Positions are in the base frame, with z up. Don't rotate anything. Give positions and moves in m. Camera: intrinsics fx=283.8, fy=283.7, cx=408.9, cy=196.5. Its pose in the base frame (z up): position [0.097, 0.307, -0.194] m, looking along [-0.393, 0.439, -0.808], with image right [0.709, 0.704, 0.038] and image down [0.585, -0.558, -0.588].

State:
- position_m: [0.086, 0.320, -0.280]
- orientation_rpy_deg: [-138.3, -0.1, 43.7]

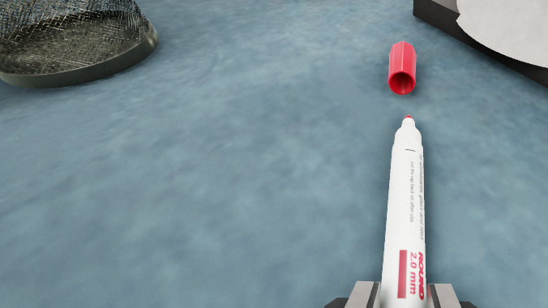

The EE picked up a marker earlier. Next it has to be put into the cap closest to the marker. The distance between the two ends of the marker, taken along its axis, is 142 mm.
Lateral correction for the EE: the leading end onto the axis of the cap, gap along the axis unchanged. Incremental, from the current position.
[-0.003, -0.003, 0.003]
